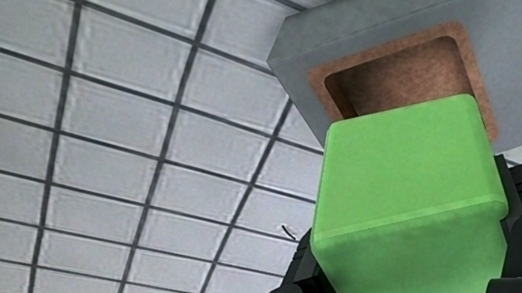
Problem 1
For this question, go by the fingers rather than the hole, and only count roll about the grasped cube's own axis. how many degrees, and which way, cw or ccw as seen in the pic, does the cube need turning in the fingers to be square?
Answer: 5.7° ccw
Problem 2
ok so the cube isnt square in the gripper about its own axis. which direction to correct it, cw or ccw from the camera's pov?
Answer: ccw
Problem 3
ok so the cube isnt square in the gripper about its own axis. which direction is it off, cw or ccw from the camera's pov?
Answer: cw
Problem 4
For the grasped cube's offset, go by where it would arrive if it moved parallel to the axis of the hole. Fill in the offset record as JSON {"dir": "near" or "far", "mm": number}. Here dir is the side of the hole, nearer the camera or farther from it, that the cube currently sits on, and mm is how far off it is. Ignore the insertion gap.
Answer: {"dir": "near", "mm": 2}
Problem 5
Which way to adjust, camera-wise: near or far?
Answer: Far.
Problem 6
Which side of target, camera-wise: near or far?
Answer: Near.
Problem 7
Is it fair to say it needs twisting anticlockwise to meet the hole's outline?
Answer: Yes
